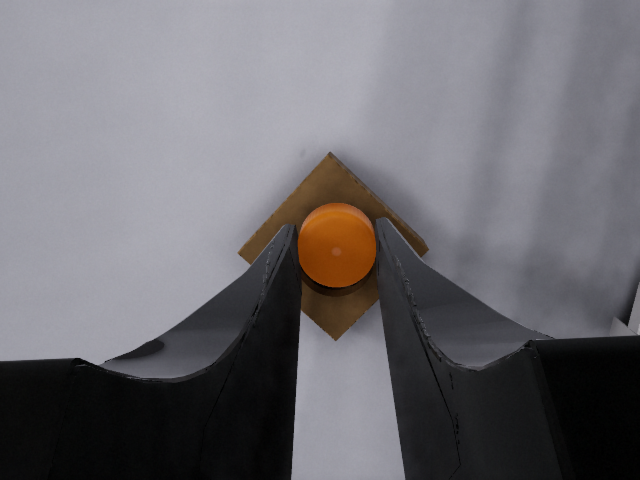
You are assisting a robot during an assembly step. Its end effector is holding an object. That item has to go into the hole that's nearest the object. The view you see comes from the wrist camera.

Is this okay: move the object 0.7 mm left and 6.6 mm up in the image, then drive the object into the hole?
No. That move goes the wrong way. Tilt the object's tail end 4° up in the image, pivoting on its leading end. Shift the object 0.7 mm left and 6.6 mm down in the image. Then guide it straight in.
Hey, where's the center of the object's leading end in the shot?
(337, 239)
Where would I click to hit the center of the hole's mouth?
(334, 258)
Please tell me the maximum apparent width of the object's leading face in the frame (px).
76 px
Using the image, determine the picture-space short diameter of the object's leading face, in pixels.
72 px
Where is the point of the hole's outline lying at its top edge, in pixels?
(335, 219)
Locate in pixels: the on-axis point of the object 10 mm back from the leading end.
(336, 250)
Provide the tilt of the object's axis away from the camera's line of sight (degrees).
16°
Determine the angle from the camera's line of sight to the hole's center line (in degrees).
14°
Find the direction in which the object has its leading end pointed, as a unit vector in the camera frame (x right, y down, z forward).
[0.05, -0.28, 0.96]
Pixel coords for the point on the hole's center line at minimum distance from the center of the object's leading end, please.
(334, 262)
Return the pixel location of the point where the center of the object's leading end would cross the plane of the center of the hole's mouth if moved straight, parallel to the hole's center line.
(337, 236)
